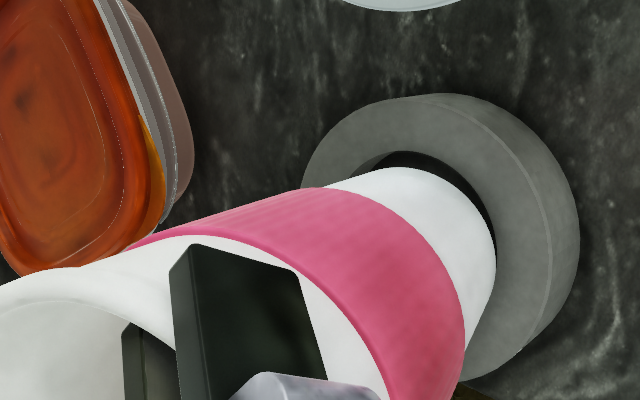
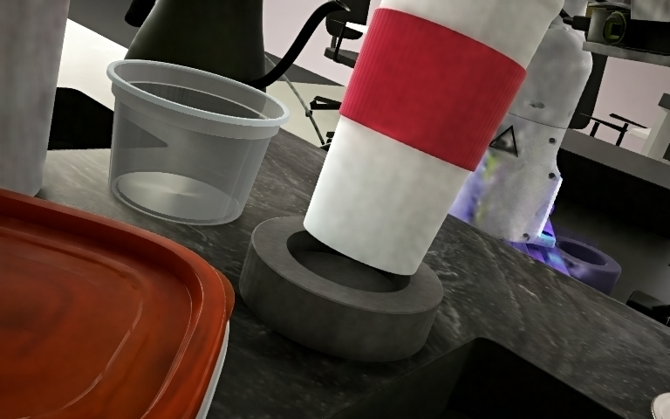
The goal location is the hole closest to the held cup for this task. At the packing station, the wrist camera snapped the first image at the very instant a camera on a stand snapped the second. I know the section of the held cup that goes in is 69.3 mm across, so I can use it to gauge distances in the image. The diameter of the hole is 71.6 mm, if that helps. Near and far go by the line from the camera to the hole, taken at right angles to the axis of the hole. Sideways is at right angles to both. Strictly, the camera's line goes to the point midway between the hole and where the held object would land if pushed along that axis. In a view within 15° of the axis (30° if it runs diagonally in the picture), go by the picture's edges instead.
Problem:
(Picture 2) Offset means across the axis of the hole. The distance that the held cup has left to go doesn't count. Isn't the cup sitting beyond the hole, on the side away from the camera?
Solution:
Yes

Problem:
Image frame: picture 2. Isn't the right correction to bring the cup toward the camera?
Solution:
Yes

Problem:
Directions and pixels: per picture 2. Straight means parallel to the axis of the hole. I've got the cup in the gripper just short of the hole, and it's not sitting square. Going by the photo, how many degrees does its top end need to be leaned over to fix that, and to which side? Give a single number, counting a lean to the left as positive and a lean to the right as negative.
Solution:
5°

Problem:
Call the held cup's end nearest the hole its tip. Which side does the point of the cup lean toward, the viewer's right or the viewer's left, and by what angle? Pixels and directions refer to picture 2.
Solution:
The viewer's left, 5°

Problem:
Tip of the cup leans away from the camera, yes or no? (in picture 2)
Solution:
No

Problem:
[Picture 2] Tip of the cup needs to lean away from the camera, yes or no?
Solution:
Yes

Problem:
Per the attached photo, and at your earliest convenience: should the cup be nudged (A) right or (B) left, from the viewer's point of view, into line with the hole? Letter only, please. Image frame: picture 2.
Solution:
B

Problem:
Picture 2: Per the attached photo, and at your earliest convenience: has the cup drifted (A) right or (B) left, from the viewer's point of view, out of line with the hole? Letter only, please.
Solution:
A
